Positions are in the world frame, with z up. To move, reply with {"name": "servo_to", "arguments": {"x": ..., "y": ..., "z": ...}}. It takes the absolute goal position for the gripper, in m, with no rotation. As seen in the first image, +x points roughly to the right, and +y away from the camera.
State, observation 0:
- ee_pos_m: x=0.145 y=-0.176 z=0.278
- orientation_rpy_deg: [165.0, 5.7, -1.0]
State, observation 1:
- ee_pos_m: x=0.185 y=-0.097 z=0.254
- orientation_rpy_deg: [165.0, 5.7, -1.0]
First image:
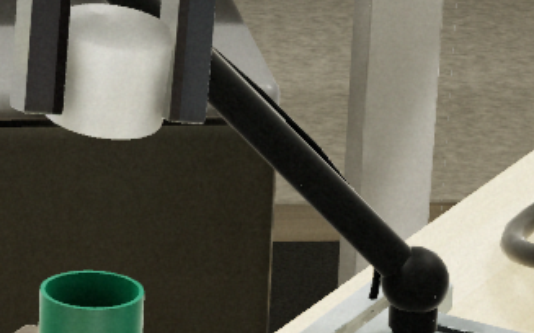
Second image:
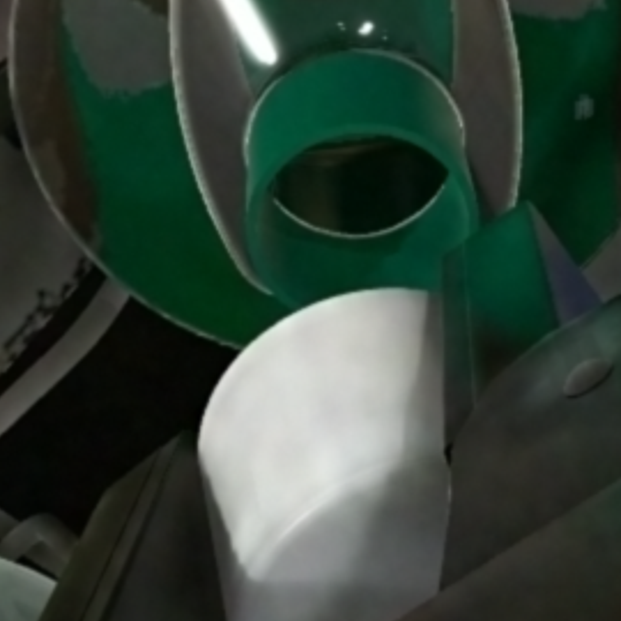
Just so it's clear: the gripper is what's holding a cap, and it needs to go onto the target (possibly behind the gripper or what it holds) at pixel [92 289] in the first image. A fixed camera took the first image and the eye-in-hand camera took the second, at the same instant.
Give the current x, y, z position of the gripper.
x=0.185 y=-0.097 z=0.254

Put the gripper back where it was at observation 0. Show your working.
Now at x=0.185 y=-0.097 z=0.254
Move by x=-0.040 y=-0.079 z=0.024
x: 0.185 - 0.040 = 0.145
y: -0.097 - 0.079 = -0.176
z: 0.254 + 0.024 = 0.278
So: {"name": "servo_to", "arguments": {"x": 0.145, "y": -0.176, "z": 0.278}}

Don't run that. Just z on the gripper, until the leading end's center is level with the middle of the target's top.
{"name": "servo_to", "arguments": {"x": 0.185, "y": -0.097, "z": 0.219}}
